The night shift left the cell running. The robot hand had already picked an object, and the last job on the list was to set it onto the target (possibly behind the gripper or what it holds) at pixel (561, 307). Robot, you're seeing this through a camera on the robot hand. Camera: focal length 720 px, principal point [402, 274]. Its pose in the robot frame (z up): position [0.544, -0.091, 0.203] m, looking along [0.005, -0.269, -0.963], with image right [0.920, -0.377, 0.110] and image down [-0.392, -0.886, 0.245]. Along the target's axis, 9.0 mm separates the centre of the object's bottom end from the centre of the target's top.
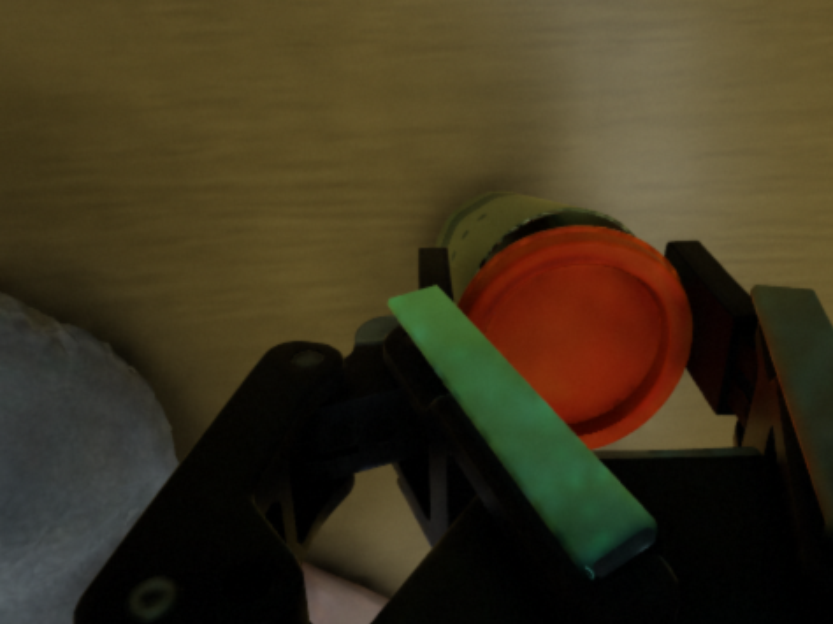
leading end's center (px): [567, 338]
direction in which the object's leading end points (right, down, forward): [-0.02, -0.37, 0.93]
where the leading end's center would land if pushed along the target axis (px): [554, 325]
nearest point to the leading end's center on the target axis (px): [575, 319]
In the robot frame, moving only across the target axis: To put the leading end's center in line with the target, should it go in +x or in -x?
+x
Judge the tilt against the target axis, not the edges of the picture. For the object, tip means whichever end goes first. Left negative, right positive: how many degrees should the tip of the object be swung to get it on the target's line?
-5.3°
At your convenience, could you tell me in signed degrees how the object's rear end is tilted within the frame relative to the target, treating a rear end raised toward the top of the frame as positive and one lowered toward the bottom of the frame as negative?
-7.5°
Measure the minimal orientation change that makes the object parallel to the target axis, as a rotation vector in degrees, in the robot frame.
[-5, 8, 0]
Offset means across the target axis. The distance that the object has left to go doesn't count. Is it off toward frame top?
No
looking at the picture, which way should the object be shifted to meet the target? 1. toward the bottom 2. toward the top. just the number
2
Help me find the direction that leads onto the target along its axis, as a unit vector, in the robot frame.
[0.00, 0.00, -1.00]
